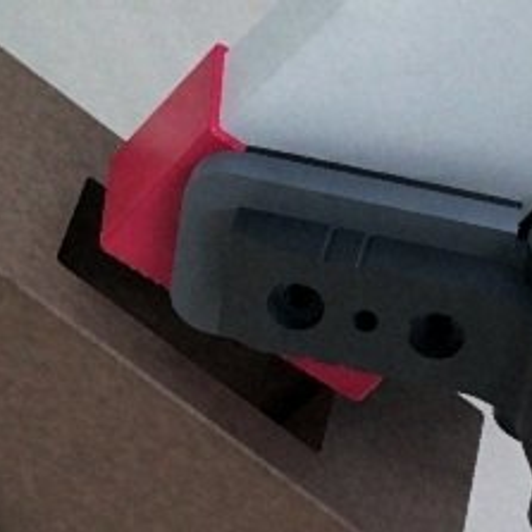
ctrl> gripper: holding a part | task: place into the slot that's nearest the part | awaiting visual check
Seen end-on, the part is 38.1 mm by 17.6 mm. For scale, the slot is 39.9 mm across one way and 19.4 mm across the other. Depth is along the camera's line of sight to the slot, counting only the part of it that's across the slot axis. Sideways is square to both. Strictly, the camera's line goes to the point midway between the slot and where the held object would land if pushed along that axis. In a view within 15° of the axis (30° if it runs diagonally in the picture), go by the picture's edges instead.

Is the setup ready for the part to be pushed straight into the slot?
Not yet. Turn the part 9° clockwise, as seen from its back end. Then guide it straight in.
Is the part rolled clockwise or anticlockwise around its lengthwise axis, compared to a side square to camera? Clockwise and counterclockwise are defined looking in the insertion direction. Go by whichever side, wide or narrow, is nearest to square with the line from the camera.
anticlockwise
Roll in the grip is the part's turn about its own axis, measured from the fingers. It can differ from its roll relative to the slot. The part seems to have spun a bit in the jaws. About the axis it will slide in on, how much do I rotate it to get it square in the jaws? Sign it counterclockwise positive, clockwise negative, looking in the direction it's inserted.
-9°
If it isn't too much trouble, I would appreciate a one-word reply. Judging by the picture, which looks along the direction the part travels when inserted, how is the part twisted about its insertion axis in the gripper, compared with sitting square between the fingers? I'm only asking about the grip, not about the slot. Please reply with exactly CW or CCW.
CCW
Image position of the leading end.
[234, 281]
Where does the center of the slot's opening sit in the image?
[203, 314]
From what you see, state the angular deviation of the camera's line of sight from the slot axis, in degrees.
58°
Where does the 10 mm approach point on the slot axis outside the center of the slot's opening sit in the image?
[253, 264]
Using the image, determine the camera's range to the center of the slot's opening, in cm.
41.0 cm
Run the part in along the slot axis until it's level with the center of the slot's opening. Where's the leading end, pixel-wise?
[202, 312]
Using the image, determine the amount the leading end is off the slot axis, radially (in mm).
0.3 mm
